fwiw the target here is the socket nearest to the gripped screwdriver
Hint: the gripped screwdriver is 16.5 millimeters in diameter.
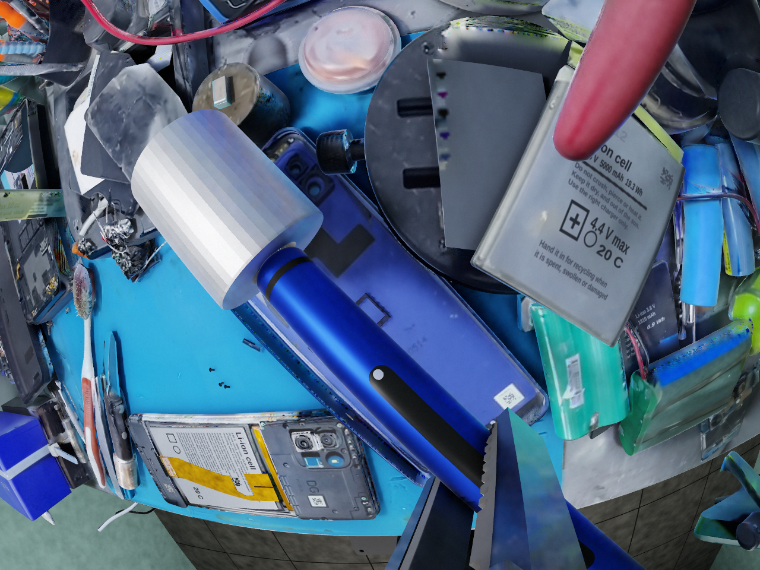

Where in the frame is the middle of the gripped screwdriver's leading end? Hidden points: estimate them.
(277, 266)
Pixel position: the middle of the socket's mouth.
(274, 263)
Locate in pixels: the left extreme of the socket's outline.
(252, 283)
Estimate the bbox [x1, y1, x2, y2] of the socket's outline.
[251, 241, 295, 283]
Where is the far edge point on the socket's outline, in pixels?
(278, 267)
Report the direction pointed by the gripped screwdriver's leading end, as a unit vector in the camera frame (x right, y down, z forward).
[-0.70, -0.64, 0.32]
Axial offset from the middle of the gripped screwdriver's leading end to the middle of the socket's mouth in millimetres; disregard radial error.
2.2 mm
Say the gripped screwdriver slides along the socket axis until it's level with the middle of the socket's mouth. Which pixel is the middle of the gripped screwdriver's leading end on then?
(272, 261)
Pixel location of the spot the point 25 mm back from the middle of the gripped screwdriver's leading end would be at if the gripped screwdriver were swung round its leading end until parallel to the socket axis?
(339, 331)
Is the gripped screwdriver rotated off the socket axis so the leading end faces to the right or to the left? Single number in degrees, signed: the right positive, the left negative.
0
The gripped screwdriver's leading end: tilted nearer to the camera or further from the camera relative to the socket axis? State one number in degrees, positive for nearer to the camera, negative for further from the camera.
-20
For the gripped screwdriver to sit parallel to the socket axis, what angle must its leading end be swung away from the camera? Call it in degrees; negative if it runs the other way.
-20
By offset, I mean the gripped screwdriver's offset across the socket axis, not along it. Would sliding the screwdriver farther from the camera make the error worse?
No
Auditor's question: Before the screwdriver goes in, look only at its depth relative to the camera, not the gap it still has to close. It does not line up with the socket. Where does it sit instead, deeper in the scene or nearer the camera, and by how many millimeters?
Nearer the camera, 3.0 mm
